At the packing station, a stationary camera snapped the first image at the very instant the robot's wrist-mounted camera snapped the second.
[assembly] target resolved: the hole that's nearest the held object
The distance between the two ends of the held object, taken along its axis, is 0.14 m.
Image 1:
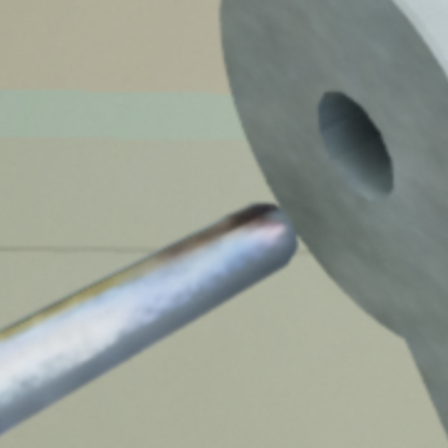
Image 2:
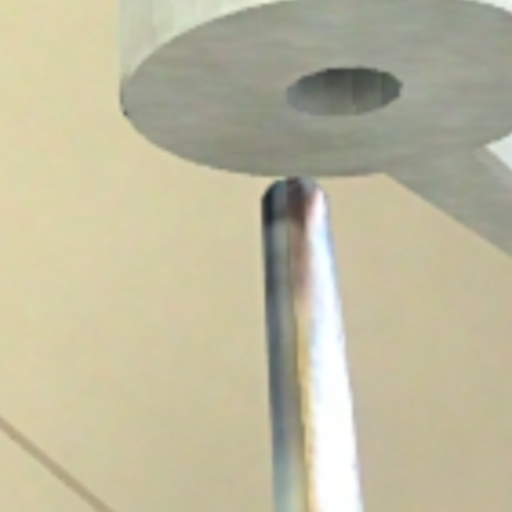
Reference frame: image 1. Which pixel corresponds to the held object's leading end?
[285, 225]

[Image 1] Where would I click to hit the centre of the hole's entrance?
[355, 146]

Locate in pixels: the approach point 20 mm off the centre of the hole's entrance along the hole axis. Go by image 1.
[177, 240]

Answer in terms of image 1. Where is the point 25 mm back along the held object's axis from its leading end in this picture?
[63, 347]

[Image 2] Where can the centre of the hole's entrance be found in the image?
[343, 92]

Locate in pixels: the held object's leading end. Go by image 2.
[292, 183]

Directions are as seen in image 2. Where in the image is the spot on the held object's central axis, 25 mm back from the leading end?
[310, 416]

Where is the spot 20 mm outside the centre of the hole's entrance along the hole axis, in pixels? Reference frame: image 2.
[358, 279]

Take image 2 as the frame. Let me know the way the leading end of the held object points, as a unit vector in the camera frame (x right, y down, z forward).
[-0.04, -0.92, 0.39]

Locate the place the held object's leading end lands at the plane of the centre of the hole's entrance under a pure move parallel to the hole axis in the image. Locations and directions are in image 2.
[289, 134]

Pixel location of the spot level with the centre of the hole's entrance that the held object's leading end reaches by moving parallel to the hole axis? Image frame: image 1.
[330, 200]

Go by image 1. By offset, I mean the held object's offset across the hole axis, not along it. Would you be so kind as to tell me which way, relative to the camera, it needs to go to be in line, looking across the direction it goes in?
Toward the camera

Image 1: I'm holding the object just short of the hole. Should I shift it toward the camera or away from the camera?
I should shift it toward the camera.

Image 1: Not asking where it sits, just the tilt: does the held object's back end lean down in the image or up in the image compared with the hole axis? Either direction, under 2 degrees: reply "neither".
neither

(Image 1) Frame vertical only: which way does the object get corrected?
Toward the top

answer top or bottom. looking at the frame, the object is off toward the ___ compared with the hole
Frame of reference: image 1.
bottom
